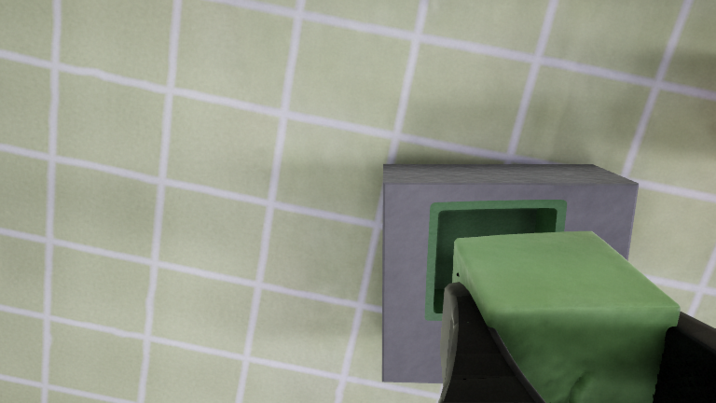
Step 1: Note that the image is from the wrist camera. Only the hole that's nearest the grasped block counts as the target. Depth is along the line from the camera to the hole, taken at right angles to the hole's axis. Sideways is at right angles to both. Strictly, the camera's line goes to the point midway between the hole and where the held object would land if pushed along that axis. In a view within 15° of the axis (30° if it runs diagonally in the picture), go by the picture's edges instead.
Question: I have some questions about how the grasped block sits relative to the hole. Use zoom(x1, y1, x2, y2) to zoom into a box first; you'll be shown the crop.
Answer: zoom(280, 3, 680, 403)
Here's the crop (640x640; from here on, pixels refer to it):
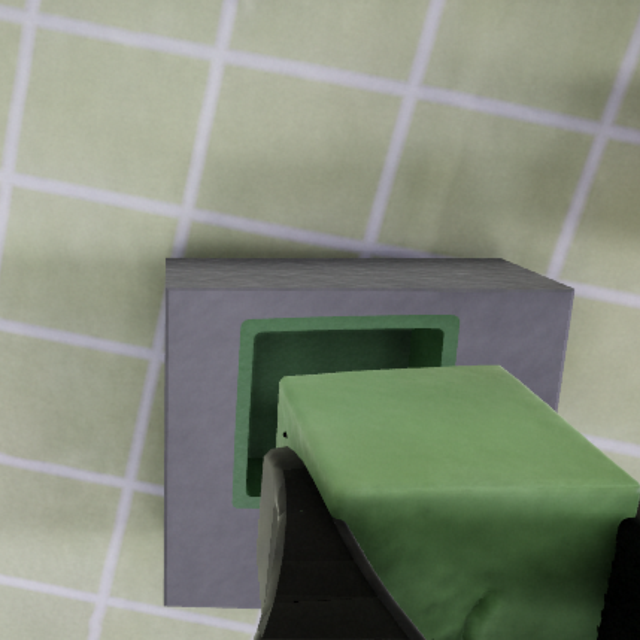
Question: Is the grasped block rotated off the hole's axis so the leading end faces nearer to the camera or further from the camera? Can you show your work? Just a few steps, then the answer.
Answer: If it were straight, the grasped block would be seen about 29° from end-on
It's seen about 33° from end-on
Its rear end leans 33 - 29 = 4° further from the camera, so its leading end points nearer to the camera
Final answer: Nearer
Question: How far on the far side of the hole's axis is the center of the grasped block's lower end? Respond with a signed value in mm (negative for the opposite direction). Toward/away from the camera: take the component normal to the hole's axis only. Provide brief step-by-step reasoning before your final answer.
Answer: Leading end at (382,468), hole at (341,415)
Gap along the axis ≈ 43.1 mm
Pushed straight in, it lands at (328,380)
Its miss has a component of 37.1 px nearer to the camera
Scale that way ≈ 4.31 px/mm
Offset = 37.1 / 4.31 = 8.6 mm
Final answer: -8.6
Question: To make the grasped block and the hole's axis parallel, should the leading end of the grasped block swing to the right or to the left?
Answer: Right
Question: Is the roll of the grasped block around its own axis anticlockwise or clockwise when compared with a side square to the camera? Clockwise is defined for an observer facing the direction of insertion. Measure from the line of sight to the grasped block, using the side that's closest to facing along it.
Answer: Clockwise
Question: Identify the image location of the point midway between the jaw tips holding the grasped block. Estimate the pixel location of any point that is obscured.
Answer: (396,490)
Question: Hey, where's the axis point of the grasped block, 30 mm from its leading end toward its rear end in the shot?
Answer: (461,582)
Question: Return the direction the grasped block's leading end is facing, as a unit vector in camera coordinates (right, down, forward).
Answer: [0.00, -0.29, 0.96]
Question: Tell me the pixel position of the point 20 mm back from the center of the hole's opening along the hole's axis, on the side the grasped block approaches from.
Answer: (364,454)
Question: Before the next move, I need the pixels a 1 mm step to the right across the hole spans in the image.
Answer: 4.6
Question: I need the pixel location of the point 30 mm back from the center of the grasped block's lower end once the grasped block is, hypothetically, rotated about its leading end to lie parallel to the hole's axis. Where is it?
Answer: (448,574)
